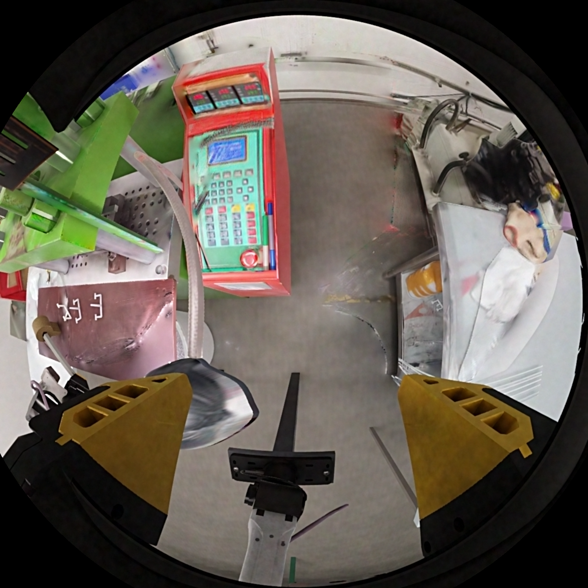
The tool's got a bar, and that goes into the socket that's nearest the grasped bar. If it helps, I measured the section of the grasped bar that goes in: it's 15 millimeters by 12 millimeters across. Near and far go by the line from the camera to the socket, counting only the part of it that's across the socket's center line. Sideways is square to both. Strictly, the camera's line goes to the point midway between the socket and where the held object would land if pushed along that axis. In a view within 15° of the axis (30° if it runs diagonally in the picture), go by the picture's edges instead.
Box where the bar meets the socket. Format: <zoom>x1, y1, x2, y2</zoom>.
<zoom>20, 290, 120, 390</zoom>
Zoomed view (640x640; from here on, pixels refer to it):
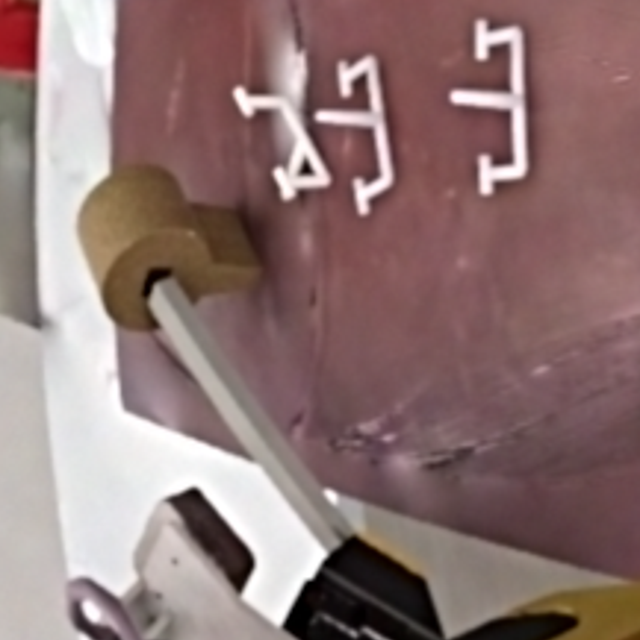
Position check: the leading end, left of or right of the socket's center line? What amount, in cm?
0.00 cm
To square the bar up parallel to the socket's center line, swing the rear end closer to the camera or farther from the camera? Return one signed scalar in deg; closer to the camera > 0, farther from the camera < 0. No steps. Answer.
11.5
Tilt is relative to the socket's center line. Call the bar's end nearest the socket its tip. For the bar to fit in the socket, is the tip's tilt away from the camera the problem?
No
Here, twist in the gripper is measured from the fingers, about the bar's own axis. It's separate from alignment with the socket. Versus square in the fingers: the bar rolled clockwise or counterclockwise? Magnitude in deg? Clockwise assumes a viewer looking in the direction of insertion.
Hard to tell from this view: somewhere between 4.0° counterclockwise and 36.0° counterclockwise. A closer look or another angle would help.
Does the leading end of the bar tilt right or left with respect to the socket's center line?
left
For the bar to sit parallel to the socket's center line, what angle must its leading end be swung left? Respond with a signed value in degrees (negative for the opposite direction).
-9.3
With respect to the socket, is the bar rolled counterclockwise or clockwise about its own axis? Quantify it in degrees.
Hard to tell from this view: probably between 8.0° clockwise and 24.0° counterclockwise. A closer look or another angle would help.
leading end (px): [160, 290]
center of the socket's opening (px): [157, 282]
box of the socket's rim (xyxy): [141, 267, 173, 296]
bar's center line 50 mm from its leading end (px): [216, 375]
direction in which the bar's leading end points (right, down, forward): [-0.72, -0.68, -0.15]
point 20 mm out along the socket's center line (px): [171, 314]
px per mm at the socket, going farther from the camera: 1.5
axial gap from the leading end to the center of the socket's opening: 0.53 cm
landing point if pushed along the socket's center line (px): [157, 281]
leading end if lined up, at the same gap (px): [160, 290]
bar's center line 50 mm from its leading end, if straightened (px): [198, 374]
